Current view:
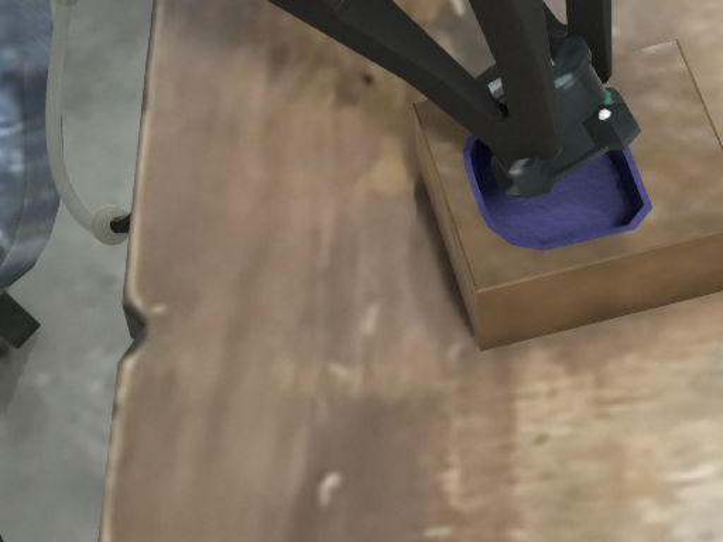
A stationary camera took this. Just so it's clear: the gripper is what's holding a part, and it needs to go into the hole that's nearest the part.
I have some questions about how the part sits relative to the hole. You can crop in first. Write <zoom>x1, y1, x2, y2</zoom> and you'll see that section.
<zoom>370, 0, 690, 320</zoom>
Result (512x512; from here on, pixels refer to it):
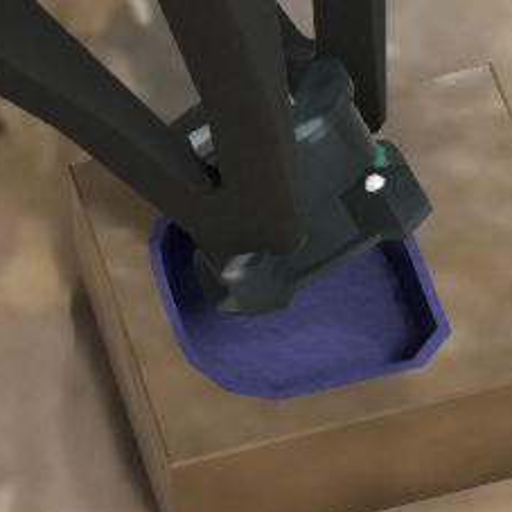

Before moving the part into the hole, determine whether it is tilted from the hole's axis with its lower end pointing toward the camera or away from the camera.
toward

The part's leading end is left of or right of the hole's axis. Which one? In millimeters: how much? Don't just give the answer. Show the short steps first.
Lower end at (309, 235), hole at (293, 282)
Gap along the axis ≈ 13.0 mm
Pushed straight in, it lands at (311, 287)
Its miss has a component of 17.5 px right
Scale that way ≈ 6.52 px/mm
Offset = 17.5 / 6.52 = 2.7 mm
So: 2.7 mm right

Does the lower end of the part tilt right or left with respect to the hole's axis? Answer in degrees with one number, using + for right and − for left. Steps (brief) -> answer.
Lower end at (309, 235)
10 mm back along its center line: (278, 183)
If it were straight, that would be at (308, 193)
The difference has a component of 29.7 px left
At about 6.69 px/mm, that's 29.7 / 6.69 = 4.4 mm
Its rear end leans asin(4.4 / 10) = 26° that way, so its lower end points right
So: 26
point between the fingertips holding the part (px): (307, 194)
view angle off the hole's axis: 38°
